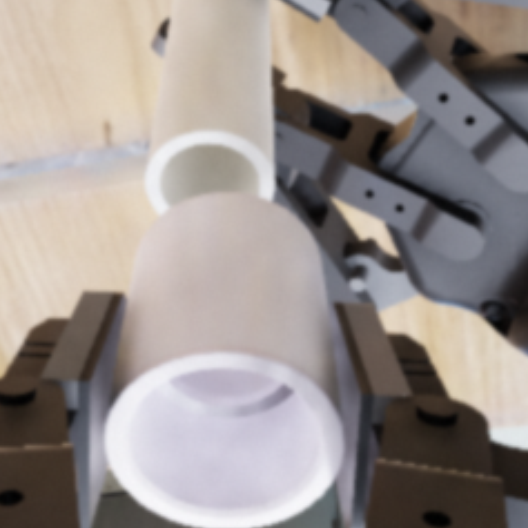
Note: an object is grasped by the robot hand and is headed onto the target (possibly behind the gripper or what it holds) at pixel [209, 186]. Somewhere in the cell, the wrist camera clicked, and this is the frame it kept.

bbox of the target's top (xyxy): [144, 132, 273, 235]
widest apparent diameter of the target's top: 130 px
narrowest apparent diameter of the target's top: 103 px
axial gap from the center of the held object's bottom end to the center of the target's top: 28.0 mm
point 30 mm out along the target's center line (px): [202, 286]
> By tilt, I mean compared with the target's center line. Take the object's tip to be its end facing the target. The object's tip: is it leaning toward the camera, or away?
away
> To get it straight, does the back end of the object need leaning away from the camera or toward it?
Away from the camera
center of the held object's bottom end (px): [227, 272]
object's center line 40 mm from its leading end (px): [224, 428]
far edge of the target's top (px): [207, 236]
